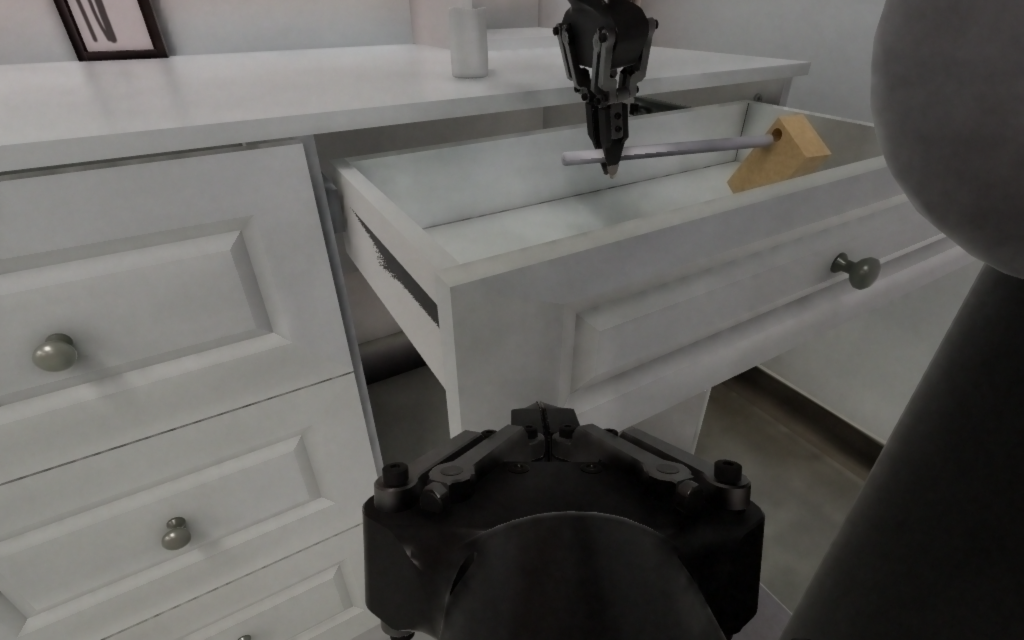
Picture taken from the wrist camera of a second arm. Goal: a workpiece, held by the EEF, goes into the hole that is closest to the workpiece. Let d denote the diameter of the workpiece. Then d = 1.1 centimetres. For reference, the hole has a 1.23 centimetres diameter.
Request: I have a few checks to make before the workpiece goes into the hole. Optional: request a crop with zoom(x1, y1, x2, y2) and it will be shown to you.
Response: zoom(720, 80, 820, 180)
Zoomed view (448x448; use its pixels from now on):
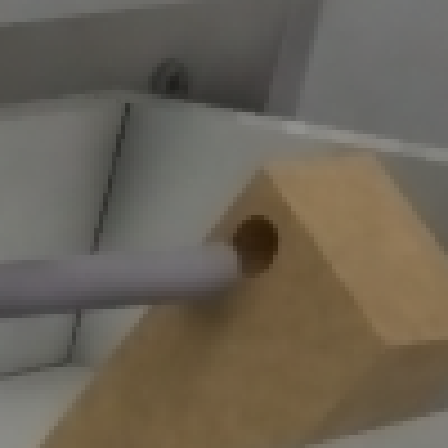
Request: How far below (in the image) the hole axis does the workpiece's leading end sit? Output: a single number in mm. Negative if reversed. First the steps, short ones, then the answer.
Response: Leading end at (223, 270), hole at (254, 246)
Gap along the axis ≈ 6.3 mm
Pushed straight in, it lands at (247, 267)
Its miss has a component of 20.9 px toward the bottom of the picture
Scale that way ≈ 4.99 px/mm
Offset = 20.9 / 4.99 = 4.2 mm
Answer: +4.2
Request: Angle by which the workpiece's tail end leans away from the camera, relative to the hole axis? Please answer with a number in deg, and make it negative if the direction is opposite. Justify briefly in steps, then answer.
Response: Leading end at (223, 270)
50 mm back along its center line: (30, 288)
If it were straight, that would be at (29, 292)
The difference has a component of 0.7 px nearer to the camera
At about 3.5 px/mm, that's 0.7 / 3.5 = 0.2 mm
Its tail end leans asin(0.2 / 50) = 0° that way
Answer: 0
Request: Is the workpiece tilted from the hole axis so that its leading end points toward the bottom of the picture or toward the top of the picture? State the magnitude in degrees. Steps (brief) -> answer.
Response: Leading end at (223, 270)
50 mm back along its center line: (30, 288)
If it were straight, that would be at (29, 292)
The difference has a component of 4.4 px toward the top of the picture
At about 5.13 px/mm, that's 4.4 / 5.13 = 0.9 mm
Its tail end leans asin(0.9 / 50) = 1° that way, so its leading end points toward the bottom of the picture
Answer: Down, 1°
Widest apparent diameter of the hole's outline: 63 px
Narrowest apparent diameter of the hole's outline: 46 px
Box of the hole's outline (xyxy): [230, 215, 278, 277]
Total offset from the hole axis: 4.5 mm
